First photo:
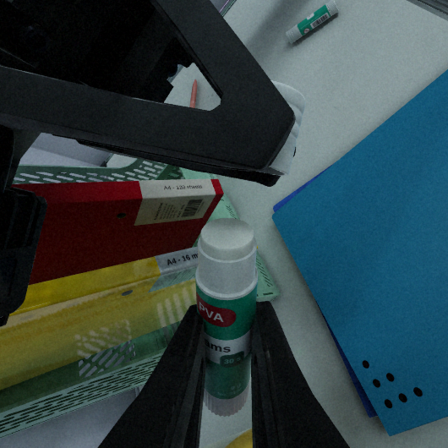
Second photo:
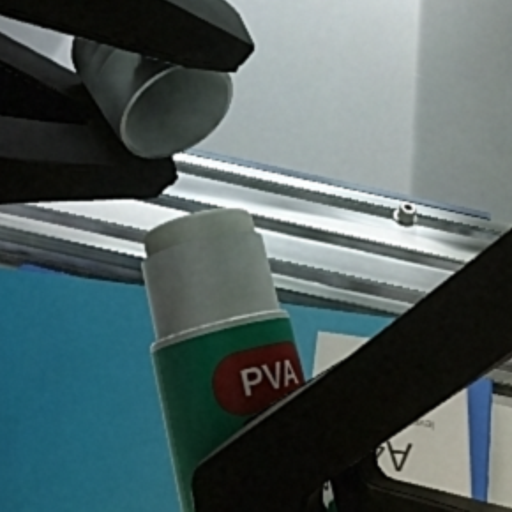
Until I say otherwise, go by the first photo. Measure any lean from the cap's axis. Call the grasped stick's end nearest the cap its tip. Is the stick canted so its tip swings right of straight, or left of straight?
Left
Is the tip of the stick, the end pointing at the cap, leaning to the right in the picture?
No
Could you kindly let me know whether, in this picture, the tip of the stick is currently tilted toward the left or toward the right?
The tip is tilted toward the left.
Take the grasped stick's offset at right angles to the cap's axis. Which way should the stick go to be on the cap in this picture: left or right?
right
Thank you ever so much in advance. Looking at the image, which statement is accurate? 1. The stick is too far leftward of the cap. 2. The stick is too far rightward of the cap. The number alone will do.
1
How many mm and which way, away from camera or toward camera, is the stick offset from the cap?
7 mm away from the camera.
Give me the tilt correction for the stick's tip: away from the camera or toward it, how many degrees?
Away from the camera, 28°
